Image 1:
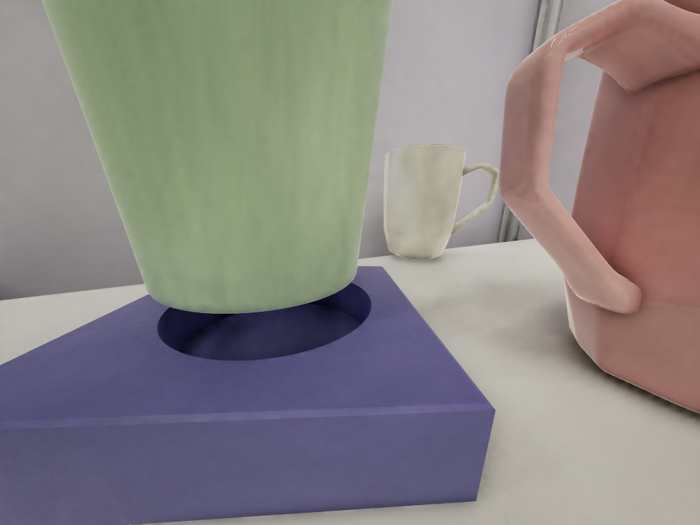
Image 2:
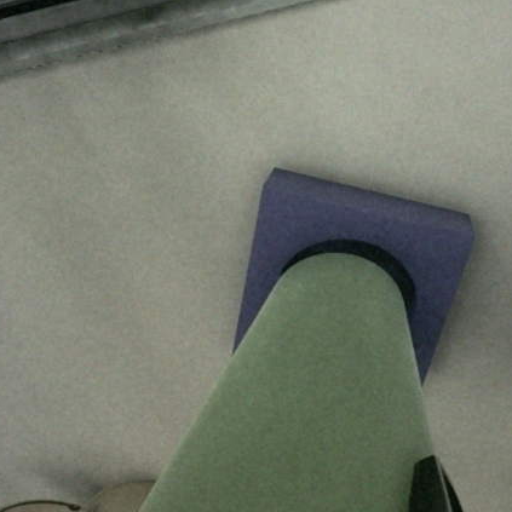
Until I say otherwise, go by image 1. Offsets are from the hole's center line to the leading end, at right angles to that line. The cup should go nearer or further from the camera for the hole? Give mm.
Further, 2 mm.

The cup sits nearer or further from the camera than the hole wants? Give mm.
Nearer, 2 mm.

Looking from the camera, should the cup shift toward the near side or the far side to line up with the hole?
Far side

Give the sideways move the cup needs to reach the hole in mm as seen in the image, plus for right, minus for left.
+3 mm

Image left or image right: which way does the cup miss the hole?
Image left

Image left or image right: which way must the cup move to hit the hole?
Image right
